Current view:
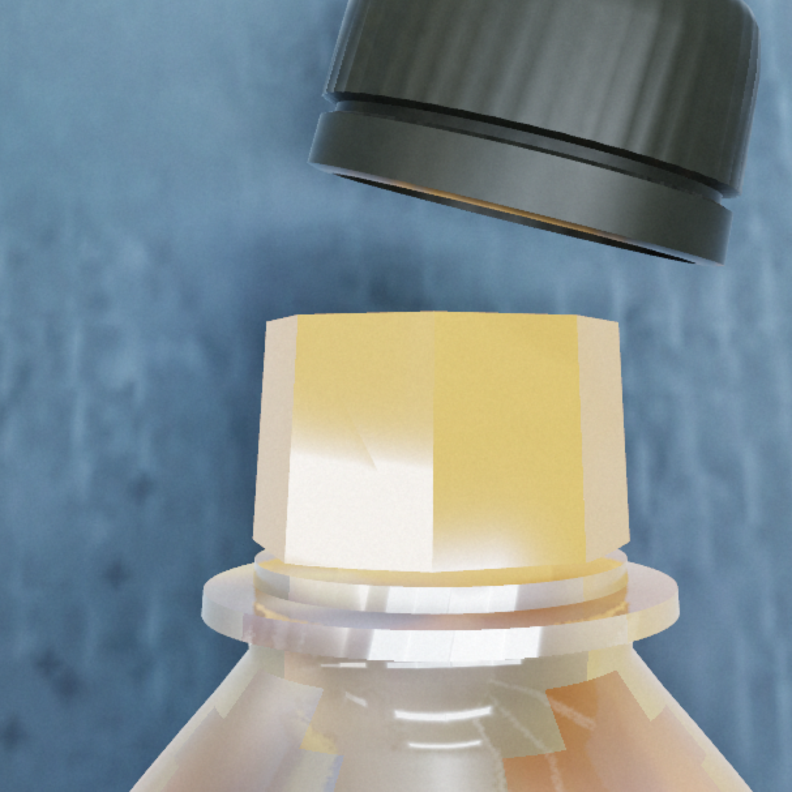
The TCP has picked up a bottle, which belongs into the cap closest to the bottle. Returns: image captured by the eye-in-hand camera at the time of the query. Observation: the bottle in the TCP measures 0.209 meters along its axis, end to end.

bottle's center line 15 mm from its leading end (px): (441, 569)
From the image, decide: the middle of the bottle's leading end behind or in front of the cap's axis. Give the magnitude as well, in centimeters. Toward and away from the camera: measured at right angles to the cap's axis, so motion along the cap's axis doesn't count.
Hard to tell from this view: somewhere between 0.50 cm in front and 0.80 cm behind. I'd look again from closer, or from another side.
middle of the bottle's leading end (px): (441, 320)
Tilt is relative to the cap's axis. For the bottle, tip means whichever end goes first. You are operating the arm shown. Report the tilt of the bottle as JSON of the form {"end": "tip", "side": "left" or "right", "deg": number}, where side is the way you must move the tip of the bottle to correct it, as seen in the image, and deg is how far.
{"end": "tip", "side": "right", "deg": 14}
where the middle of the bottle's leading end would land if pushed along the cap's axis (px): (467, 207)
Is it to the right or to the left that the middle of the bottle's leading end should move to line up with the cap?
right
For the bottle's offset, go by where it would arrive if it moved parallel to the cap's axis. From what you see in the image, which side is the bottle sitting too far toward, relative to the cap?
The left
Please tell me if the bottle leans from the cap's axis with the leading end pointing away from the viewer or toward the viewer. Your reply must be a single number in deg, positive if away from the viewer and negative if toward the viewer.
7
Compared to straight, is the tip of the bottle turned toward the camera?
No
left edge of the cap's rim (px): (331, 173)
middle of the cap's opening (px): (510, 217)
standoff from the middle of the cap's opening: 0.78 cm
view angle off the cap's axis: 89°
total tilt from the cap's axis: 16°
